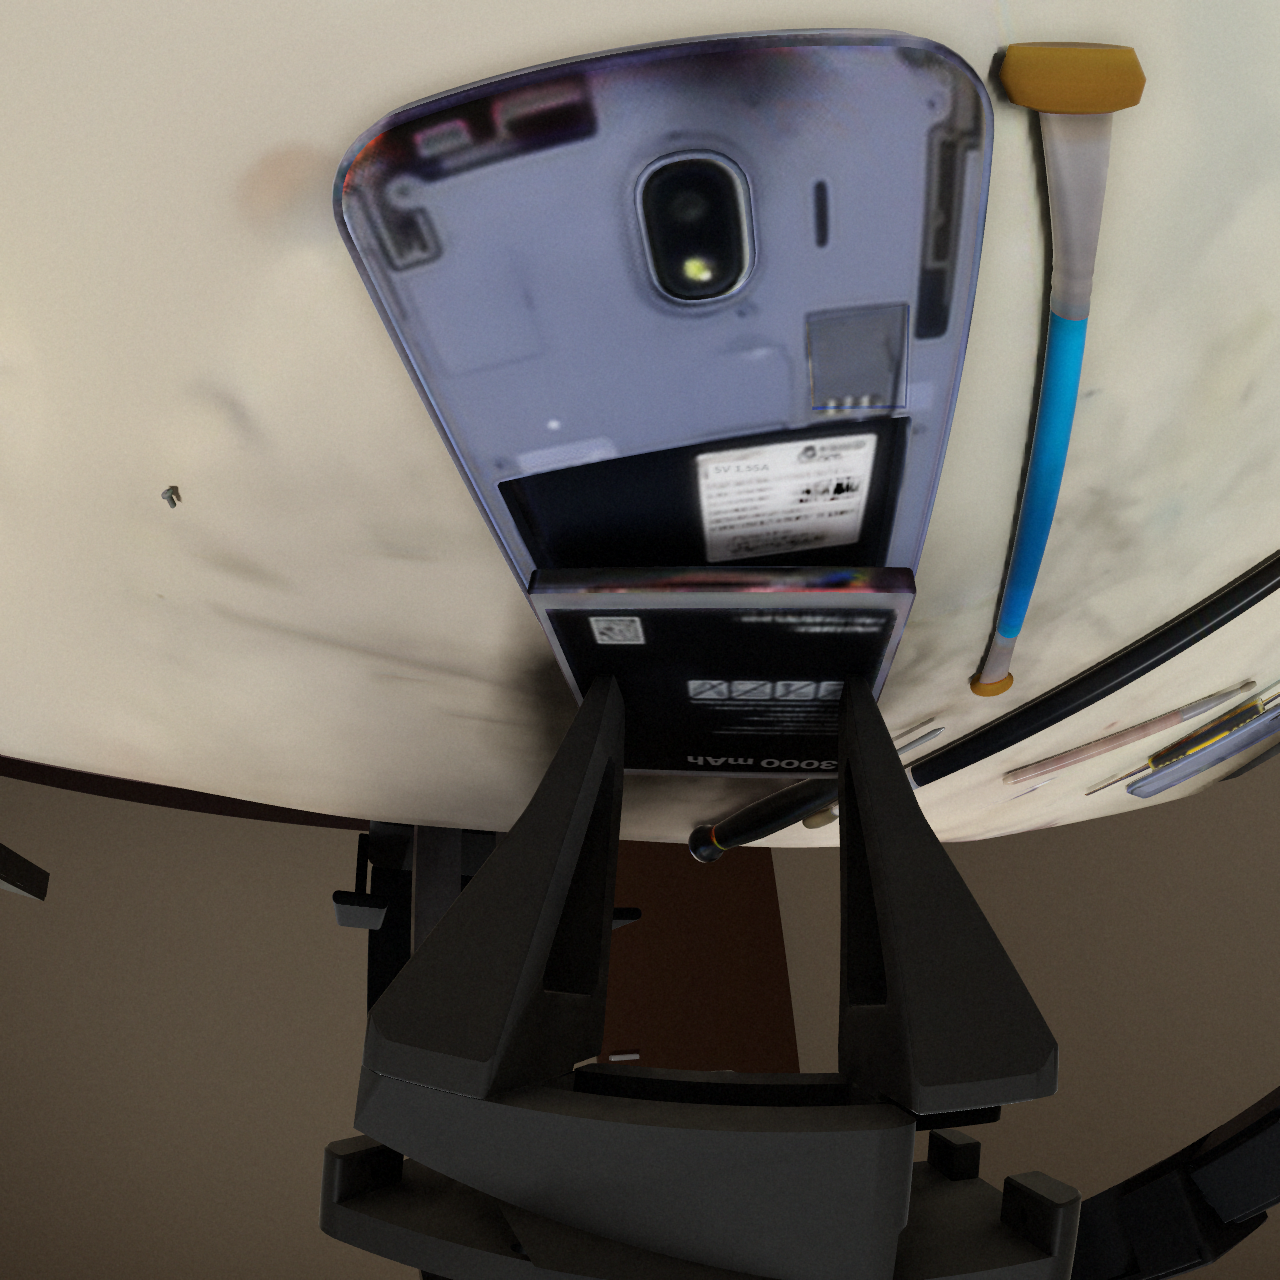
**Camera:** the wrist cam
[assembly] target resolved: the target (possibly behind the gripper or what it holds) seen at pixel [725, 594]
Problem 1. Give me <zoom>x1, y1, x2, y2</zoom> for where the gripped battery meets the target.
<zoom>190, 120, 980, 910</zoom>
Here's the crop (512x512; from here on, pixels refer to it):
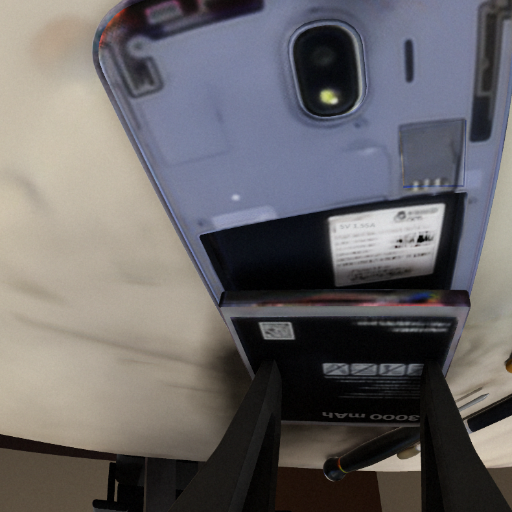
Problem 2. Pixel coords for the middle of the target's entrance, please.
(346, 307)
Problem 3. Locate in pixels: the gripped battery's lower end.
(347, 367)
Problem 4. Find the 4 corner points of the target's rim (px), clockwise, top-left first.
(196, 234), (469, 190), (437, 354), (268, 380)
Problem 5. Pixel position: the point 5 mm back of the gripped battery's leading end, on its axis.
(346, 381)
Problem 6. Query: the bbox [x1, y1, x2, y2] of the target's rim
[196, 190, 469, 380]
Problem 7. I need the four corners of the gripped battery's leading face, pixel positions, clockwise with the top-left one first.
(220, 290), (469, 288), (425, 415), (272, 413)
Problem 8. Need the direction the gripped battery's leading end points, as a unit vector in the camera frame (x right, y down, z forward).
[0.09, -0.84, 0.54]
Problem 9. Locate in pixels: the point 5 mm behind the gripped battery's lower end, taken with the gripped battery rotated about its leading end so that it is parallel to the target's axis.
(349, 381)
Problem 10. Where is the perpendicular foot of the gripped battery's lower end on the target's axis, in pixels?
(352, 340)
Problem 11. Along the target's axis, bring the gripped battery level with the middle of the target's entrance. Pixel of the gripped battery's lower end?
(342, 336)
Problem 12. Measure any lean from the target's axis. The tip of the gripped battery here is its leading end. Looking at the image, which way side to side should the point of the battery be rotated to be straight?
Left
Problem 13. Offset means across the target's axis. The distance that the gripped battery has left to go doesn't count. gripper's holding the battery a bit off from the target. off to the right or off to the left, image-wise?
to the left
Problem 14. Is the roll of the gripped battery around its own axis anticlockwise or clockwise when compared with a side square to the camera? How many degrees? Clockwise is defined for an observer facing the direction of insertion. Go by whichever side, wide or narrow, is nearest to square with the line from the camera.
anticlockwise, 2°
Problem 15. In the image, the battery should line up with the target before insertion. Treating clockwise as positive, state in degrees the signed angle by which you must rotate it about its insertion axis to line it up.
-2°
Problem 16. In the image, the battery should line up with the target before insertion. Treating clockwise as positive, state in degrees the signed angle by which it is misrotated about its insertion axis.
+2°
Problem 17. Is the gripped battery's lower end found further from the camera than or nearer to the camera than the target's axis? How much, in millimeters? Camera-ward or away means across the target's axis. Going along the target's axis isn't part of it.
further, 16 mm
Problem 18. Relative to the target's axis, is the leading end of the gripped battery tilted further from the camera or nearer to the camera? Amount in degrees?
further, 2°
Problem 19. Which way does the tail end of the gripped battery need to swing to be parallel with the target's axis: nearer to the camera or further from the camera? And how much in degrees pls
further, 2°
